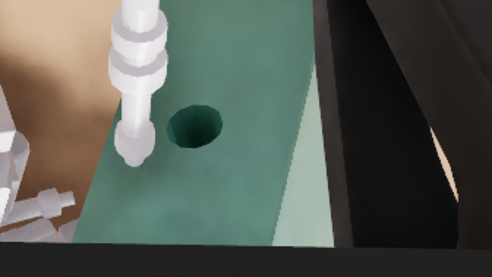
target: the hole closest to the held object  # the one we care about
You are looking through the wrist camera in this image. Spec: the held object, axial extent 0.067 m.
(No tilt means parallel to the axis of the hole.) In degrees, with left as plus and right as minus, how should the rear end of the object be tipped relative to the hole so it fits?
+12°
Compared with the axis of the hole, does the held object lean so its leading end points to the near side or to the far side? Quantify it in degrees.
6° to the far side
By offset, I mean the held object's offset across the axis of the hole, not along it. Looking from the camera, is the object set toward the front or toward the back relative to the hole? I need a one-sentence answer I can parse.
It is set toward the front.
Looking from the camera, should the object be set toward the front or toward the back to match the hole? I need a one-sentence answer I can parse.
It should be set toward the back.
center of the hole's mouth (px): (194, 126)
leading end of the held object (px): (134, 158)
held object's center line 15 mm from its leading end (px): (137, 70)
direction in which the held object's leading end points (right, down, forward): [-0.03, 0.74, 0.67]
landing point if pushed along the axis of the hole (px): (139, 177)
